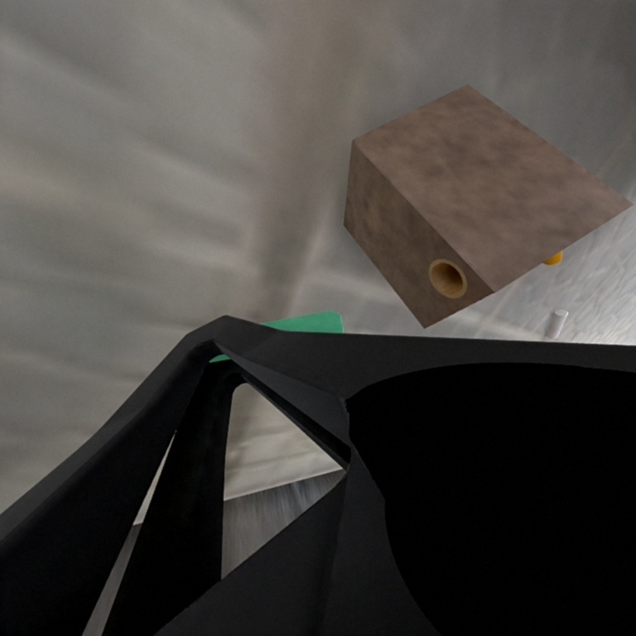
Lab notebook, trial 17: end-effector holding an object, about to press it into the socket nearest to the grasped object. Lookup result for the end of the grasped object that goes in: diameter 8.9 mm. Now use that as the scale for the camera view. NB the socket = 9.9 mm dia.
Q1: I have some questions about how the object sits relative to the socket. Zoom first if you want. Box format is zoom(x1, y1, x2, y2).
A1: zoom(250, 150, 500, 400)
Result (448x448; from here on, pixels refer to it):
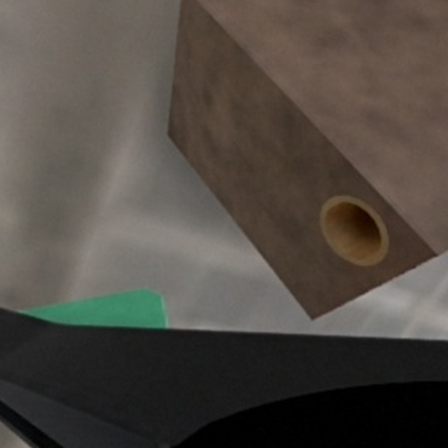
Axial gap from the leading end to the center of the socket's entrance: 30.8 mm
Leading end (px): (164, 311)
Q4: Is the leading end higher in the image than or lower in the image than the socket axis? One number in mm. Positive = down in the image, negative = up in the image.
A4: -4.3
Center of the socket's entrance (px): (351, 231)
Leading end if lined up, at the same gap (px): (184, 332)
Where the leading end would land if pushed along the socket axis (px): (320, 218)
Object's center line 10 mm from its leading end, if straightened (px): (109, 343)
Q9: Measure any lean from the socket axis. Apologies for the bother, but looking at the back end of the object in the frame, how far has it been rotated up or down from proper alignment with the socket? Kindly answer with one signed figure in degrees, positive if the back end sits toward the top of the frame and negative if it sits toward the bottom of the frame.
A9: +21°
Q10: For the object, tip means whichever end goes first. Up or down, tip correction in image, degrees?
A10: Up 21°
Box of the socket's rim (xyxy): [325, 202, 381, 259]
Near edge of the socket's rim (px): (374, 219)
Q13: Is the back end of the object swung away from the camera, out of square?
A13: Yes
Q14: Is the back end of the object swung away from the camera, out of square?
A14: Yes
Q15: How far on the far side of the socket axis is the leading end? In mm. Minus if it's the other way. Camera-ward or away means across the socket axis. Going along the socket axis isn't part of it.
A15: +4.0
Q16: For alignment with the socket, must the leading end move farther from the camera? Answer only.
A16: No
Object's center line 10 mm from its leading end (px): (104, 322)
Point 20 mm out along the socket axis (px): (244, 296)
